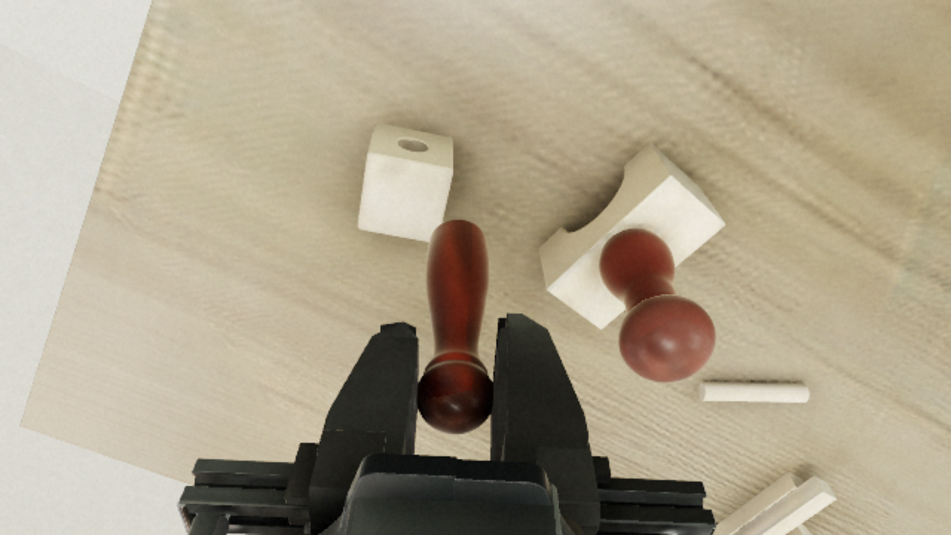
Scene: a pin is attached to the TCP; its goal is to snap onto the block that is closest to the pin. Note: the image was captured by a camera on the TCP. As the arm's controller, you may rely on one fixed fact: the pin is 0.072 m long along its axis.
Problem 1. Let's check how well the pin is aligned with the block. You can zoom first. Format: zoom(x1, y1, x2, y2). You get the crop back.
zoom(310, 100, 600, 390)
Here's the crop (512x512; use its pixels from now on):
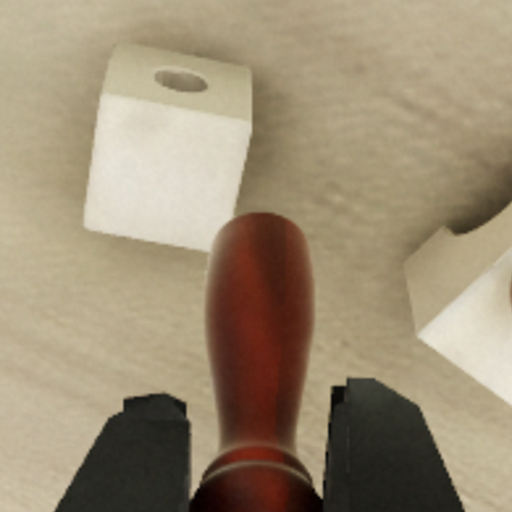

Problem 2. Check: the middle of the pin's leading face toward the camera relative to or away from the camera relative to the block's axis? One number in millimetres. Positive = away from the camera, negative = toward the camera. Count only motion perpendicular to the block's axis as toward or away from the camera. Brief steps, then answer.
Leading end at (260, 251), block at (164, 179)
Gap along the axis ≈ 19.8 mm
Pushed straight on, it lands at (262, 200)
Its miss has a component of 9.1 px away from the camera
Scale that way ≈ 4.64 px/mm
Offset = 9.1 / 4.64 = 2.0 mm
Answer: 2.0

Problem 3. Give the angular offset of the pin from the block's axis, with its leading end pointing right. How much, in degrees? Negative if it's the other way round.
-1

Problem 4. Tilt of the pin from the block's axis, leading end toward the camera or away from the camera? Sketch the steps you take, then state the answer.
Leading end at (260, 251)
50 mm back along its center line: (257, 452)
If it were straight, that would be at (255, 428)
The difference has a component of 23.9 px away from the camera
At about 5.46 px/mm, that's 23.9 / 5.46 = 4.4 mm
Its back end leans asin(4.4 / 50) = 5° that way, so its leading end points toward the camera
Answer: Toward

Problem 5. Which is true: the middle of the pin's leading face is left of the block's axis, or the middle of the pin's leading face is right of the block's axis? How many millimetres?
Right, 19.0 mm

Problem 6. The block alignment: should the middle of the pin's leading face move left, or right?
Left
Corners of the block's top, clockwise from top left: (100, 94), (253, 124), (224, 257), (81, 231)
